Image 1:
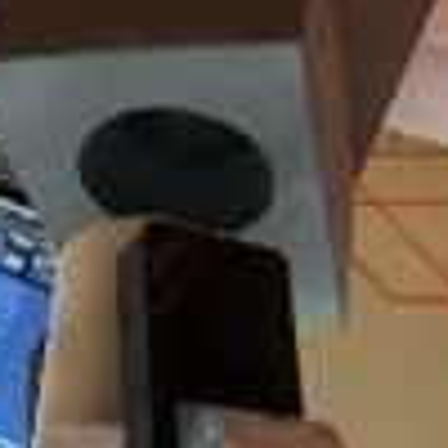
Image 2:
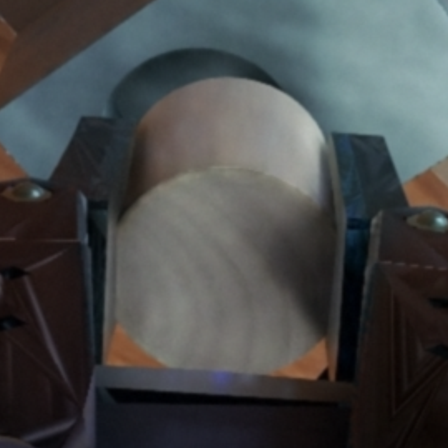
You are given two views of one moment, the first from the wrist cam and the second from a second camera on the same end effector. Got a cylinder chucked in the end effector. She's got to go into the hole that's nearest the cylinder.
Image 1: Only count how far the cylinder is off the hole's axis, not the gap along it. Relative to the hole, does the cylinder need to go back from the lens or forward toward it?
Forward toward the lens, 5.1 mm.
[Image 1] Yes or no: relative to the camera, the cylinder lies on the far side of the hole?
Yes
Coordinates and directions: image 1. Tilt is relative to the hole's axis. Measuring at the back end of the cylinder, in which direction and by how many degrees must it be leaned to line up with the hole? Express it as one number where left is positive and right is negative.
+4.7°
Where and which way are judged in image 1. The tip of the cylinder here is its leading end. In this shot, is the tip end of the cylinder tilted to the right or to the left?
It's tilted to the left.
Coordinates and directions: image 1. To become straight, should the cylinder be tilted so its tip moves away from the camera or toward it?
It should be tilted so its tip moves away from the camera.
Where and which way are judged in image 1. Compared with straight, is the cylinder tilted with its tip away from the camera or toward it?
It's tilted with its tip toward the camera.
